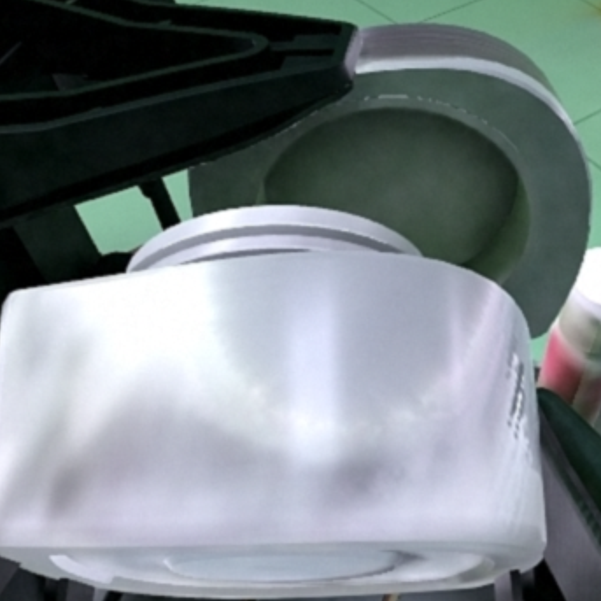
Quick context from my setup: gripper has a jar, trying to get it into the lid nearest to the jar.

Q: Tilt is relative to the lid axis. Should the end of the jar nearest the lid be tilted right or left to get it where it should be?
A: right
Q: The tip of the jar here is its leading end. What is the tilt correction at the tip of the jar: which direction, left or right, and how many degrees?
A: Right, 5°
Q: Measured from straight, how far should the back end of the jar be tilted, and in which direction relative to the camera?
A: 20°, toward the camera
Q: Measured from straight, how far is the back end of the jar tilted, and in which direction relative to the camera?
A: 20°, away from the camera
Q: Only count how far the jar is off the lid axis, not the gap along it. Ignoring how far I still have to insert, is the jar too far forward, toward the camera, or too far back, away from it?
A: It's too far forward.
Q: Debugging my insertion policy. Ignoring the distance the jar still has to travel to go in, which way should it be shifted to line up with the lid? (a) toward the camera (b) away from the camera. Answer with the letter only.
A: b
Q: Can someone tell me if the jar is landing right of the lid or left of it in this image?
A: It's landing left of it.
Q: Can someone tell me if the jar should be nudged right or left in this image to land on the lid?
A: It should be nudged right.
